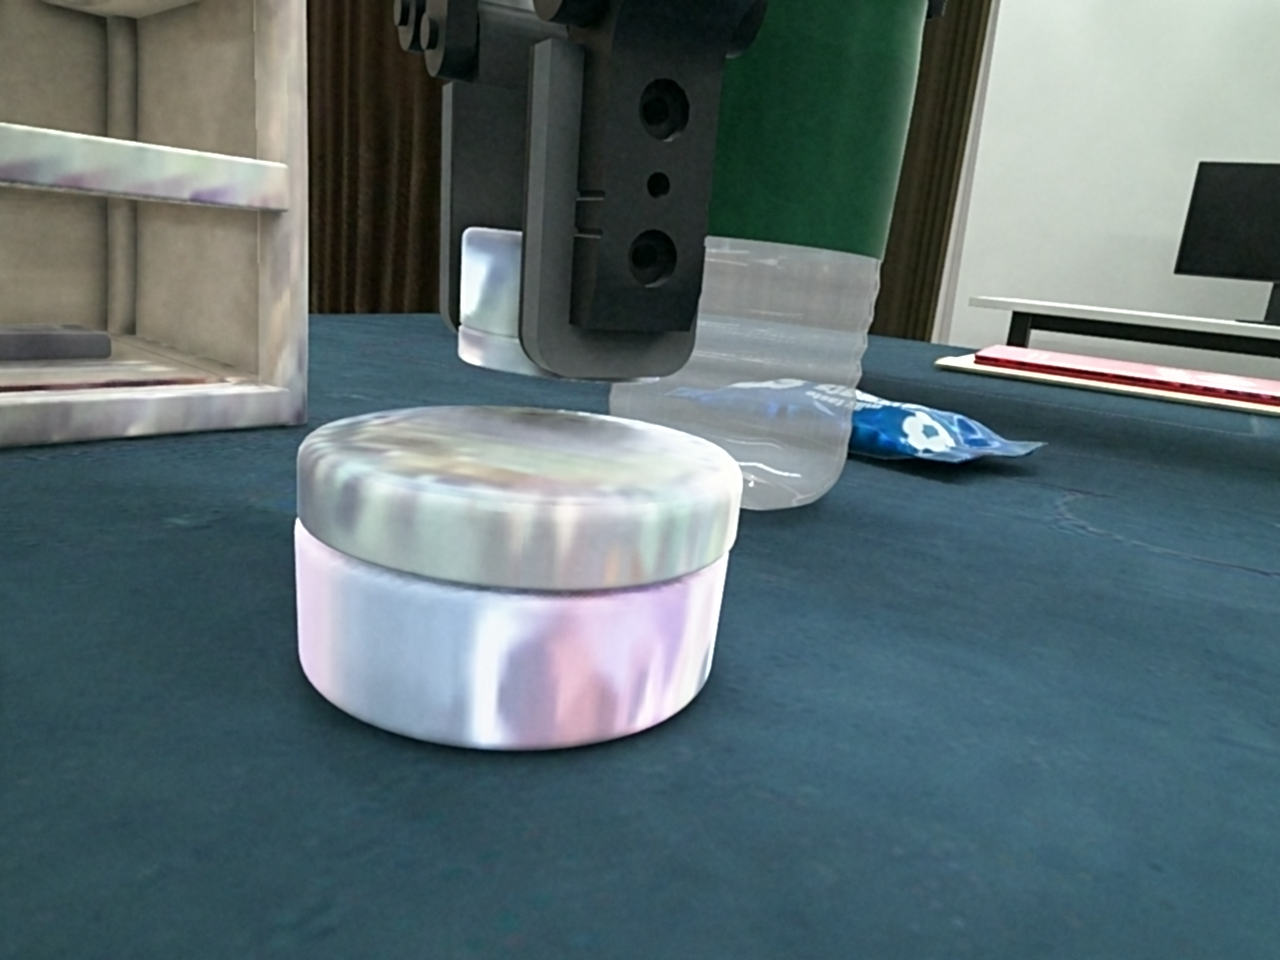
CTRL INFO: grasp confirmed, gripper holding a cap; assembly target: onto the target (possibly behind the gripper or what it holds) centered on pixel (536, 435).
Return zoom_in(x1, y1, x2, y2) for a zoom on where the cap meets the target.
zoom_in(190, 110, 840, 760)
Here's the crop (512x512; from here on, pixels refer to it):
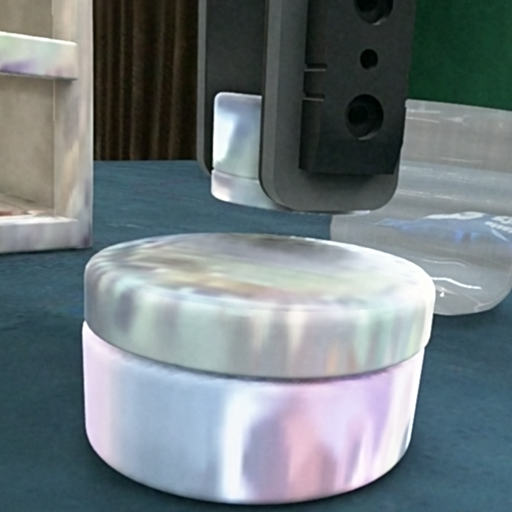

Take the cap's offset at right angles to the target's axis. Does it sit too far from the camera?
Yes.

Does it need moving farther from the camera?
No.

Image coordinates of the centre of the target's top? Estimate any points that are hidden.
[272, 256]

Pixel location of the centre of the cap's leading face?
[291, 205]

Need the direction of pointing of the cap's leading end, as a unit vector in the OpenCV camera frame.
[-0.09, 0.96, 0.25]

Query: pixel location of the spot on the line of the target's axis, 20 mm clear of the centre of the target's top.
[280, 140]

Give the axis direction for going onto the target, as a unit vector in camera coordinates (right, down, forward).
[-0.09, 0.97, 0.24]

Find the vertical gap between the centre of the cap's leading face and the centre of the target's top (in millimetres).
7.8 mm

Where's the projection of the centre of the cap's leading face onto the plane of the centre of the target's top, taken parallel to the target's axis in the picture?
[288, 246]
